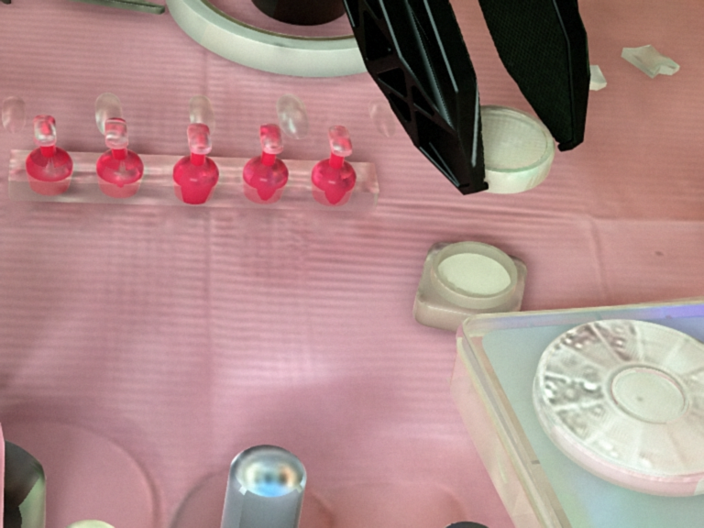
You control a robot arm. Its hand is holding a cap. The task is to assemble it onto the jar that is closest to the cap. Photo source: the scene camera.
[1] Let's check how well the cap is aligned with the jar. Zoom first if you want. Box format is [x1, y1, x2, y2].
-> [310, 20, 630, 340]
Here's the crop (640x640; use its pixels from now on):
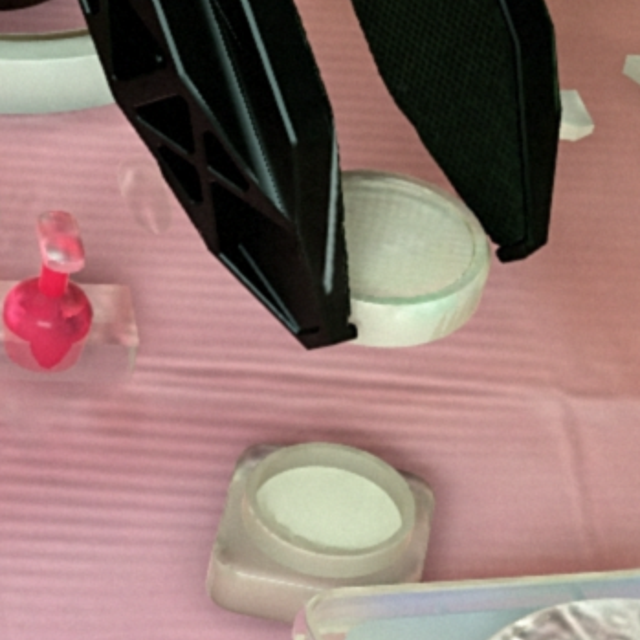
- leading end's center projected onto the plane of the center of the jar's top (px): (316, 526)
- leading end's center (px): (372, 274)
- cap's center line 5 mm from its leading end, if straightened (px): (379, 244)
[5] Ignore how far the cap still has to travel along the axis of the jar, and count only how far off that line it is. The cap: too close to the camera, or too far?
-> Too close
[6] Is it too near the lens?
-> Yes
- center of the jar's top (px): (332, 498)
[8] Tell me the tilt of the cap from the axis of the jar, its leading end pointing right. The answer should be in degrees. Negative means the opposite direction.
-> 0.6
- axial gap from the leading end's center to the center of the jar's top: 45.7 mm
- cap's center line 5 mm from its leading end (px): (378, 245)
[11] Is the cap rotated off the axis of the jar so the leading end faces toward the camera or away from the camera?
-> away
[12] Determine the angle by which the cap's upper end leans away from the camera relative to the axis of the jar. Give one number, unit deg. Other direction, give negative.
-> -1.6
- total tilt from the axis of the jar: 1.7°
